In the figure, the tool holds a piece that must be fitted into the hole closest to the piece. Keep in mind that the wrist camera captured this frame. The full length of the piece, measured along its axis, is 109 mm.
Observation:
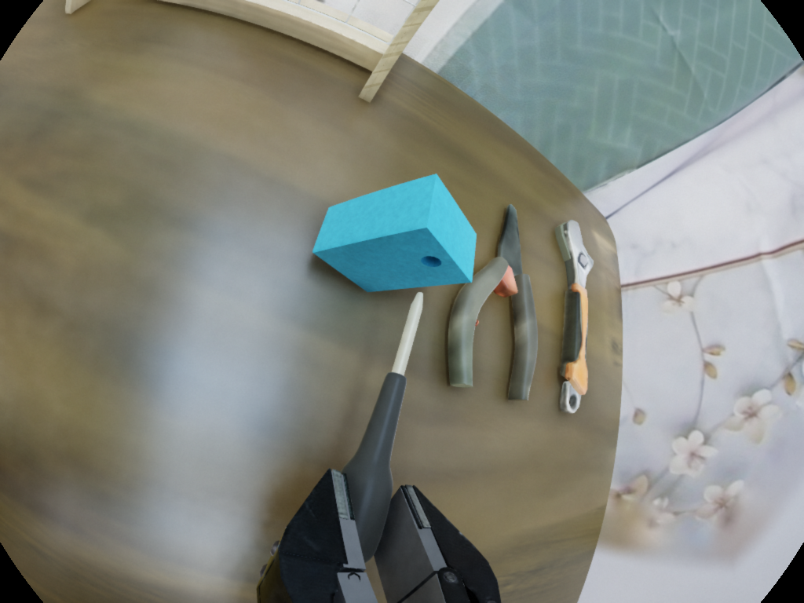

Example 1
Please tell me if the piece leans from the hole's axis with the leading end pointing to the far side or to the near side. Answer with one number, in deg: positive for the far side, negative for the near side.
+1
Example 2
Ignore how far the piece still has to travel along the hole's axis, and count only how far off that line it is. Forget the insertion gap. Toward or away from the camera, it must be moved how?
Away from the camera
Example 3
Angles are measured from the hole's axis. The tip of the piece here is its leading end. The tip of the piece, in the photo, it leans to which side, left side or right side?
right
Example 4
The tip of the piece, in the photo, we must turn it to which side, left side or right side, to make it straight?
left
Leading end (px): [420, 293]
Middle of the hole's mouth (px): [431, 261]
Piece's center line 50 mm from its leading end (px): [385, 415]
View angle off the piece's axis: 65°
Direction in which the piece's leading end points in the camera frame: [0.27, -0.88, 0.39]
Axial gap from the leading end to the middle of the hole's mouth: 16.9 mm
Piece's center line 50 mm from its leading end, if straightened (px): [396, 418]
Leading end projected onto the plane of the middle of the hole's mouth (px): [426, 257]
